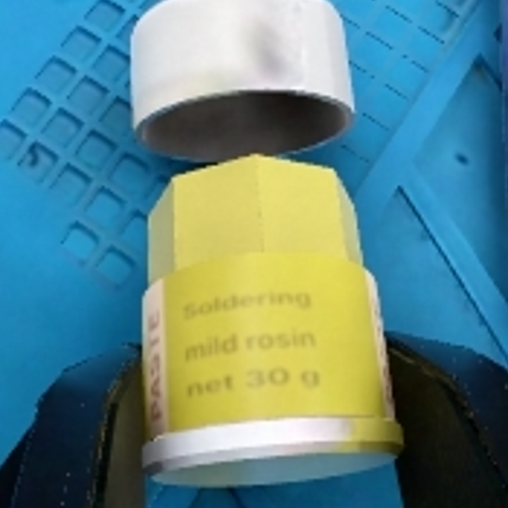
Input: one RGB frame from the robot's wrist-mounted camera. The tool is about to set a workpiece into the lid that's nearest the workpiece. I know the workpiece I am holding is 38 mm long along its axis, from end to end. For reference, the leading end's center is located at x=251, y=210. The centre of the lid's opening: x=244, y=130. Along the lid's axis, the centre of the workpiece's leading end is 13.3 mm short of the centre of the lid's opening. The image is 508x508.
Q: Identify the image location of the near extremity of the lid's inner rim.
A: x=241, y=93
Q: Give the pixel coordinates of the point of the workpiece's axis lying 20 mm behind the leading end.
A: x=262, y=339
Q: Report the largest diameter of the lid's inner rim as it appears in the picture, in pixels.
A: 205
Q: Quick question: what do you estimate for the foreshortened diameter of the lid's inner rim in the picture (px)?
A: 65
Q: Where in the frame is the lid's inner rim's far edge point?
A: x=247, y=158
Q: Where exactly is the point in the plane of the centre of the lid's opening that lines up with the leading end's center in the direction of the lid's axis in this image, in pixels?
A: x=244, y=126
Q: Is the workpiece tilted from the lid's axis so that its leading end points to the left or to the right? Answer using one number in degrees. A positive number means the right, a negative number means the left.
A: 0
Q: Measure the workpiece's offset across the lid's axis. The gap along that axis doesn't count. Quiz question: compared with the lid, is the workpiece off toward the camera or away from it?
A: Toward it
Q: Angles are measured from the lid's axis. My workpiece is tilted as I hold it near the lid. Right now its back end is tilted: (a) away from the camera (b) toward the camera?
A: b
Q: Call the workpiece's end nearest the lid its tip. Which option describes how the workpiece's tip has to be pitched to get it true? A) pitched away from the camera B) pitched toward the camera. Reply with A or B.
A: B
